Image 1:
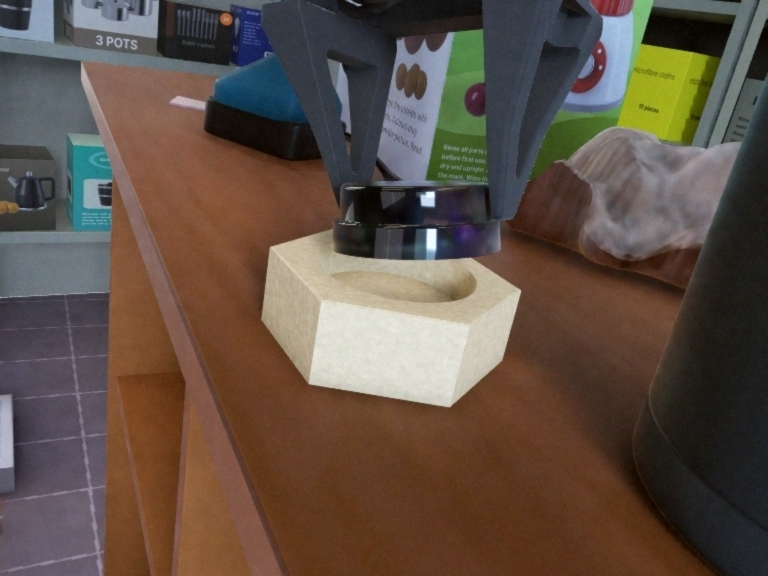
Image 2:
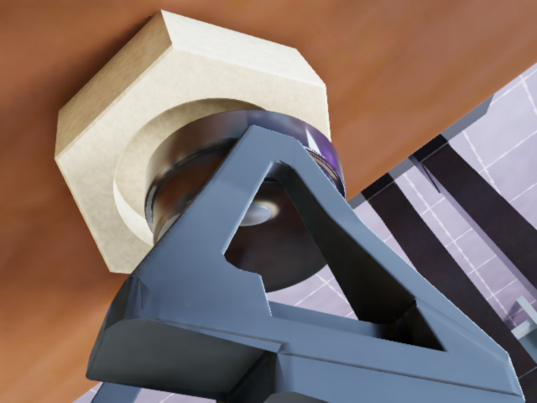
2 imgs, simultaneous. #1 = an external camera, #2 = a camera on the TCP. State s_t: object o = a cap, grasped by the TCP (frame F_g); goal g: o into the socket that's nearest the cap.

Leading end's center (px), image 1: (415, 247)
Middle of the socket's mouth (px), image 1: (396, 267)
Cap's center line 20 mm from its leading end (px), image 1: (415, 193)
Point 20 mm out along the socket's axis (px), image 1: (406, 219)
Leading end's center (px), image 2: (244, 186)
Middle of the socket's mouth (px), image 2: (211, 185)
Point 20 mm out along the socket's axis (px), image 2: (223, 221)
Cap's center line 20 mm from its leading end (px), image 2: (249, 237)
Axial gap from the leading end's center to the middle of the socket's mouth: 12.6 mm
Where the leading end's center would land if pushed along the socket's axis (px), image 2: (236, 165)
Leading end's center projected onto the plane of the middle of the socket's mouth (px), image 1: (409, 278)
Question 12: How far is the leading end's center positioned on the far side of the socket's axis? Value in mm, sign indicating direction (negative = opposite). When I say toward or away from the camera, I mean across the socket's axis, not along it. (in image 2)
-4.1
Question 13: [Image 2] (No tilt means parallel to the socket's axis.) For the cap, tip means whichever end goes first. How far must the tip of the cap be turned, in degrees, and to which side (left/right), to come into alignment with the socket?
12 degrees, left
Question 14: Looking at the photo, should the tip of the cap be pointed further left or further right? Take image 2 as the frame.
It should be pointed further left.
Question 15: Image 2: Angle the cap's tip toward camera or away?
away
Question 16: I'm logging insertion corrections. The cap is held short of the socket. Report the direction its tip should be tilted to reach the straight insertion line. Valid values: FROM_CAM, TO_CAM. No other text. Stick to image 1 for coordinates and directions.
FROM_CAM
